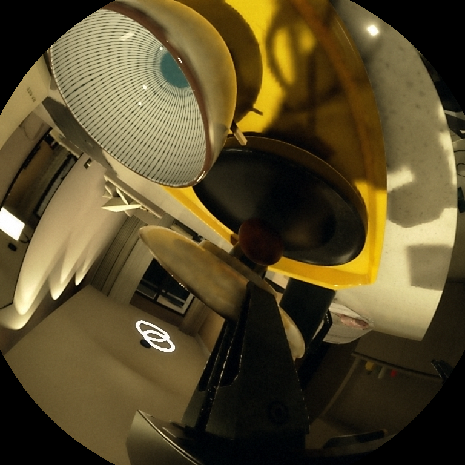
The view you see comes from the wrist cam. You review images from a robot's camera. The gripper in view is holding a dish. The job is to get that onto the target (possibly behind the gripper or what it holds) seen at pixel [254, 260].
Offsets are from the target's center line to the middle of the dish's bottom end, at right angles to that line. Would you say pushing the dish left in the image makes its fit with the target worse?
Yes
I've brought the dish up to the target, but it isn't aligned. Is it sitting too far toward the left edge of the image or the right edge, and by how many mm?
The left edge, 9 mm
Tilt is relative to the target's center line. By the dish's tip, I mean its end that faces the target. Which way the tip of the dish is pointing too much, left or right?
It points too much to the right.
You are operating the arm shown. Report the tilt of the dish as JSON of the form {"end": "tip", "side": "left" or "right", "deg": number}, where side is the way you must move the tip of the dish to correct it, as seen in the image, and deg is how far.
{"end": "tip", "side": "left", "deg": 10}
